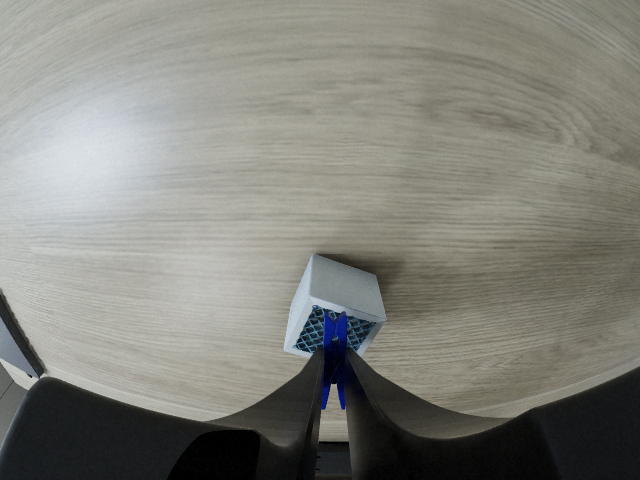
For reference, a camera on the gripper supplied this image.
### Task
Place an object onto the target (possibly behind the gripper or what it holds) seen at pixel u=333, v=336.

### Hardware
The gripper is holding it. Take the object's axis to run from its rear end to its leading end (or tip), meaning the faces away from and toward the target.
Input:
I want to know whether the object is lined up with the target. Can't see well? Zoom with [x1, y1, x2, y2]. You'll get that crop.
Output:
[270, 260, 450, 440]
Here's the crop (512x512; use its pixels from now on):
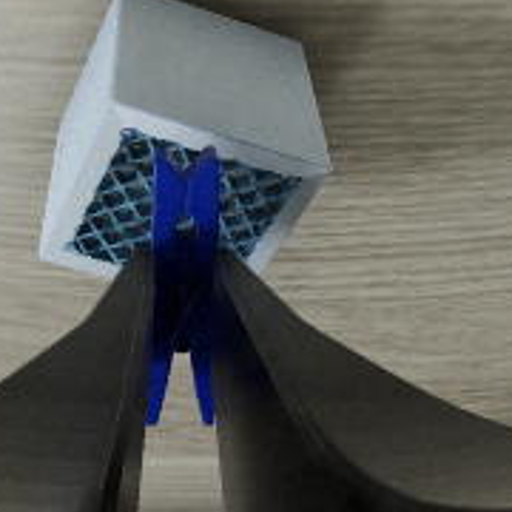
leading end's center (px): (180, 281)
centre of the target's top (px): (179, 218)
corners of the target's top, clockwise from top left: (108, 97), (337, 167), (235, 311), (34, 258)
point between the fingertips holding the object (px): (178, 266)
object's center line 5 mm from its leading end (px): (181, 294)
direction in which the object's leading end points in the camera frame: [0.02, -0.02, 1.00]
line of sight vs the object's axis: 24 degrees
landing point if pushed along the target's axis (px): (179, 216)

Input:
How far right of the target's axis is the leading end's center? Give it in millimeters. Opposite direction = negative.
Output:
0.0

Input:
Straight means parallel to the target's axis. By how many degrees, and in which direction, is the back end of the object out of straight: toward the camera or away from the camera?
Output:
25°, toward the camera

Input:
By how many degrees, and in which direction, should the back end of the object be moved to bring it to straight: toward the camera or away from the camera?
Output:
25°, away from the camera

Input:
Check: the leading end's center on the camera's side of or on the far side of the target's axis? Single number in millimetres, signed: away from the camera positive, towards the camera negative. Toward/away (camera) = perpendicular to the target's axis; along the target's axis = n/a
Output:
-0.3

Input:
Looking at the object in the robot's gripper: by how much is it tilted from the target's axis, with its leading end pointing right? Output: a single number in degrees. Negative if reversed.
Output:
-1
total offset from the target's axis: 0.3 mm
